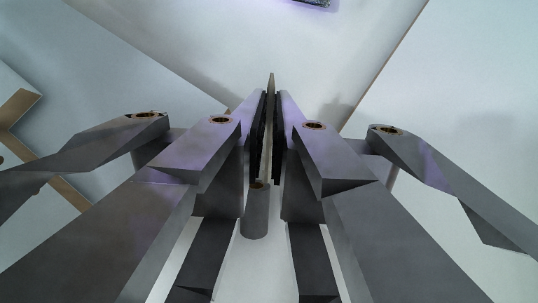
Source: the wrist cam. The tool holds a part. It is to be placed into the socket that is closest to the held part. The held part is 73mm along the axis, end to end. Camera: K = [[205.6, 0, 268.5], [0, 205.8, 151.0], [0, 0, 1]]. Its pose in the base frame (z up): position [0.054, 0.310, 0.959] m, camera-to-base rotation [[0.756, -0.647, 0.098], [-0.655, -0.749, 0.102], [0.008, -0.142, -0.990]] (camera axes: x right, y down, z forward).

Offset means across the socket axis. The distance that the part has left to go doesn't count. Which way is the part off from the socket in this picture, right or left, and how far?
Right, 7.2 mm
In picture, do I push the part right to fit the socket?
No
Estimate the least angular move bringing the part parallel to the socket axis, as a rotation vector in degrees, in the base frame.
[-3, 2, 0]
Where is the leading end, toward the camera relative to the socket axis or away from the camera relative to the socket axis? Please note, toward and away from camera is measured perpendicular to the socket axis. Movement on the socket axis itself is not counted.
toward
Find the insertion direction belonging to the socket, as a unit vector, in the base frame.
[-0.64, -0.66, -0.39]
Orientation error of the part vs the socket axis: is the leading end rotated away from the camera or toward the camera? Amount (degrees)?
away, 3.6°
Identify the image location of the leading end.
(265, 181)
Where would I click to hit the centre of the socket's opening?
(255, 185)
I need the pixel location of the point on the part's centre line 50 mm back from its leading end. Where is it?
(269, 111)
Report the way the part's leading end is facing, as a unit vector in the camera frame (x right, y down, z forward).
[-0.06, 0.95, 0.32]
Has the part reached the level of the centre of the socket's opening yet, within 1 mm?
no
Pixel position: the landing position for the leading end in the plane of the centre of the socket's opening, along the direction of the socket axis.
(265, 187)
